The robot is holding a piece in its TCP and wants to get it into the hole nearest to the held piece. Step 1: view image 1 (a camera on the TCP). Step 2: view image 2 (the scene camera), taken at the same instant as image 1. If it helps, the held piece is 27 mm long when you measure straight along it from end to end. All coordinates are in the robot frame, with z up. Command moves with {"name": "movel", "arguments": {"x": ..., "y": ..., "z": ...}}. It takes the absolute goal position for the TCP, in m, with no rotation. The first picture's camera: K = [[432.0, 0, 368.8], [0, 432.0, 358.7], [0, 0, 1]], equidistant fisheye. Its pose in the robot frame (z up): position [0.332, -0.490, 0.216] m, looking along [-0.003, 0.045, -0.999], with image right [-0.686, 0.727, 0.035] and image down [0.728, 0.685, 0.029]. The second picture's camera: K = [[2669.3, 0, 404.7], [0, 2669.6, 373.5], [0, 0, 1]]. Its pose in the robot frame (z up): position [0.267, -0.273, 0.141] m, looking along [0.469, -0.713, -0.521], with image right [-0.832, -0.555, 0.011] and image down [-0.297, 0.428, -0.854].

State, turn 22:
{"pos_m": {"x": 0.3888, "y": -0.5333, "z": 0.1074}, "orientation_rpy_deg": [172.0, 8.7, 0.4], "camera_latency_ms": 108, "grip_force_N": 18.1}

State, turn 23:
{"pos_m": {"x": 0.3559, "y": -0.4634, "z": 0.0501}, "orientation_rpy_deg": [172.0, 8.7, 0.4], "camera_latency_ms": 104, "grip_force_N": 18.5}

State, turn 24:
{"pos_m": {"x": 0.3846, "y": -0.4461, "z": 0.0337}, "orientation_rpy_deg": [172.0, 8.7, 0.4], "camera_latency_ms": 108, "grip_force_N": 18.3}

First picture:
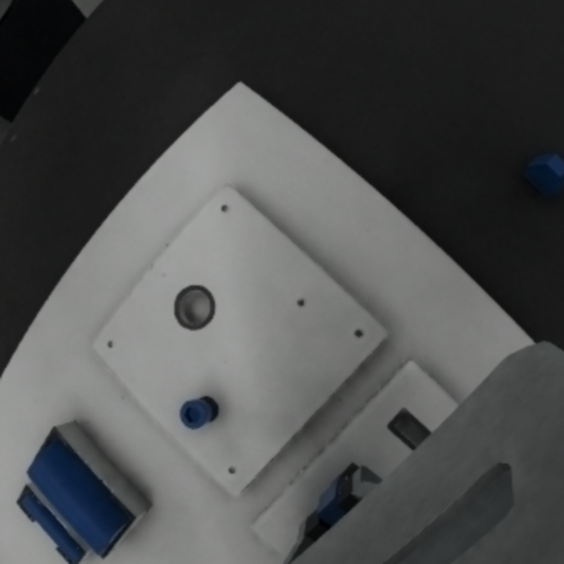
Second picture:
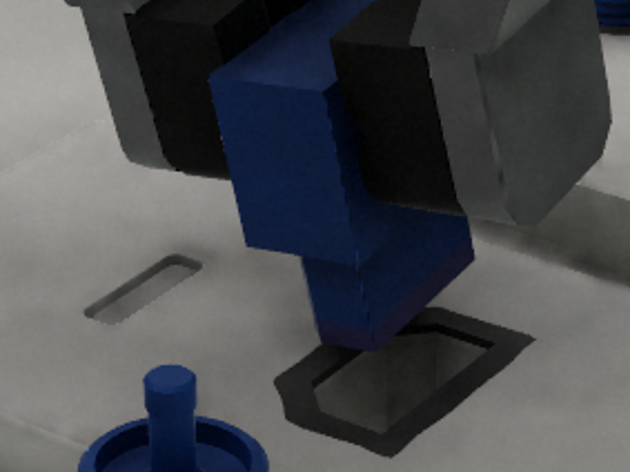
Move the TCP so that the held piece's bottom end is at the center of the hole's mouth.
{"name": "movel", "arguments": {"x": 0.3809, "y": -0.4411, "z": 0.0299}}
